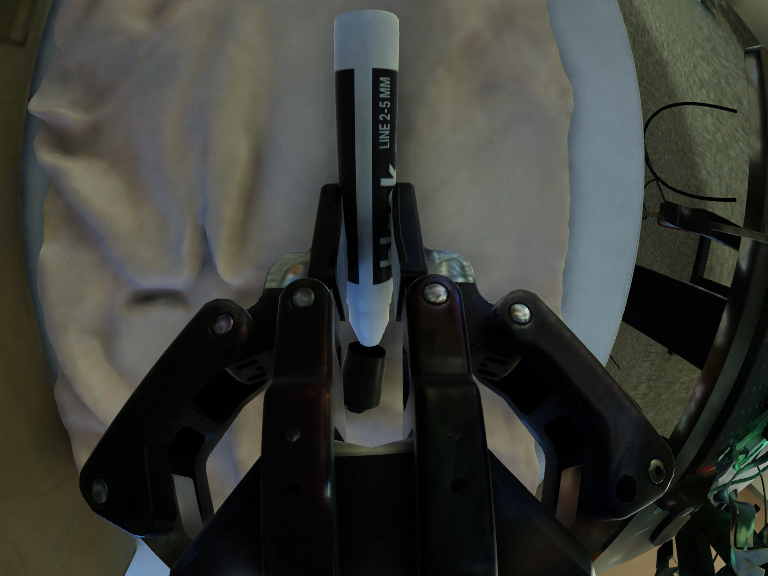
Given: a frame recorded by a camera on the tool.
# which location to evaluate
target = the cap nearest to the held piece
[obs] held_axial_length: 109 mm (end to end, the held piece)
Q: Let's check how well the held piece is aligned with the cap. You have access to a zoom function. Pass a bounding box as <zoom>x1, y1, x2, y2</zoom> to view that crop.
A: <zoom>260, 190, 450, 380</zoom>
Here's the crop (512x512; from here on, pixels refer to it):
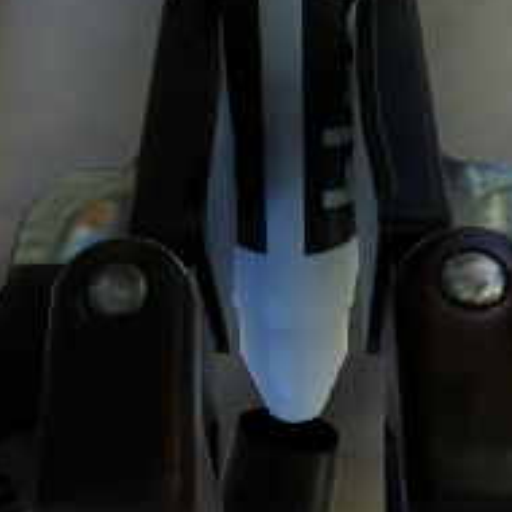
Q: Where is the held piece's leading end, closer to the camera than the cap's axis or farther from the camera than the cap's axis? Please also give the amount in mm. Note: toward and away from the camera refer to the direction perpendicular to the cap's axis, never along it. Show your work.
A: Leading end at [295, 403], cap at [288, 429]
Gap along the axis ≈ 5.5 mm
Pushed straight in, it lands at [288, 438]
Its miss has a component of 8.2 px closer to the camera
Scale that way ≈ 3.01 px/mm
Offset = 8.2 / 3.01 = 2.7 mm
=> 2.7 mm closer
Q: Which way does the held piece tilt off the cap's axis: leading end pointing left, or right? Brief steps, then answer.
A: Leading end at [295, 403]
50 mm back along its center line: [288, 57]
If it were straight, that would be at [364, 47]
The difference has a component of 68.4 px left
At about 8.25 px/mm, that's 68.4 / 8.25 = 8.3 mm
Its rear end leans asin(8.3 / 50) = 10° that way, so its leading end points right
=> right
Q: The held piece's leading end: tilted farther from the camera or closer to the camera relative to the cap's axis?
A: farther
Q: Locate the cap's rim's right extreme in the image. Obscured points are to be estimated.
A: [338, 439]
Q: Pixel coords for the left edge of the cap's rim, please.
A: [239, 420]
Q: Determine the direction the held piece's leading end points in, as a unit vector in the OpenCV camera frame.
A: [-0.01, 0.87, 0.50]
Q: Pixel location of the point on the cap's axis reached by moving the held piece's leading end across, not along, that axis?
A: [295, 395]
